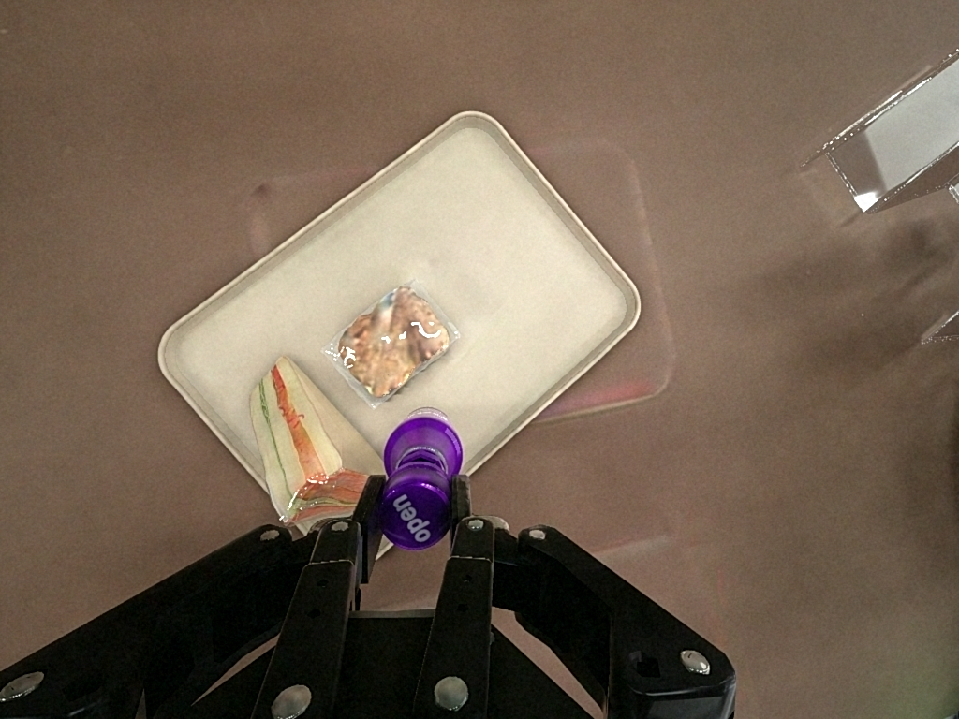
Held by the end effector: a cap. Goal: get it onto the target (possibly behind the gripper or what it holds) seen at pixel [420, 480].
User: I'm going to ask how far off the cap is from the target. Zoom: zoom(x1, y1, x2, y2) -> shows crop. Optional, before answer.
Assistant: zoom(370, 420, 500, 550)
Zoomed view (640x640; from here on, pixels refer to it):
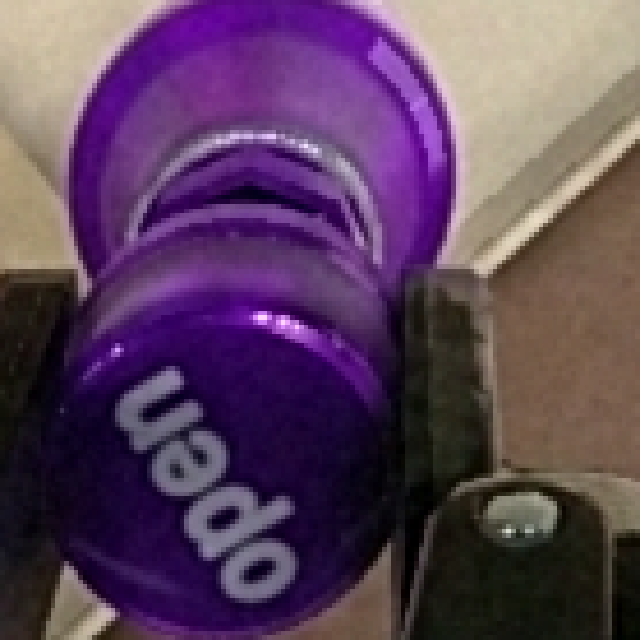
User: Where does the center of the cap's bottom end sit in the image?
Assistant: (241, 369)
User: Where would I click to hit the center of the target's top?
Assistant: (248, 298)
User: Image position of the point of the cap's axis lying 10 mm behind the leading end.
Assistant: (231, 430)
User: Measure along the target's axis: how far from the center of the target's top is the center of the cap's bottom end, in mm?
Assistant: Unclear when looking along the axis: roughly 3 to 23 mm. A look from the side would settle it.
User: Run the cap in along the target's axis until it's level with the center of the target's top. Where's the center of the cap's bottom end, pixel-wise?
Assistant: (248, 317)
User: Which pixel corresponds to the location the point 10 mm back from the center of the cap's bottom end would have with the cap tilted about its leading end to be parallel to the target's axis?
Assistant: (237, 405)
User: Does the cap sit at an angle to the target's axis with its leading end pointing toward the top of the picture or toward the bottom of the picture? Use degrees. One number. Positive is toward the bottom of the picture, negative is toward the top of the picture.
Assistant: -11
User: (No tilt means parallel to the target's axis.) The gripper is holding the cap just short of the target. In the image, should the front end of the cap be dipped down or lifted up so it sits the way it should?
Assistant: down
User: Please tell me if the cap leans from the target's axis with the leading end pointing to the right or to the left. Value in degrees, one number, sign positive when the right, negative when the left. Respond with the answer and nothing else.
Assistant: +3
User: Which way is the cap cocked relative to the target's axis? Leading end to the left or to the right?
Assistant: Right
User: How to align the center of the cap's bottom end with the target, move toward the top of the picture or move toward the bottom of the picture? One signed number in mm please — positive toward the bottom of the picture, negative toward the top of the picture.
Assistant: -1.8
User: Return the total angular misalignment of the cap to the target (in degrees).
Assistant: 12
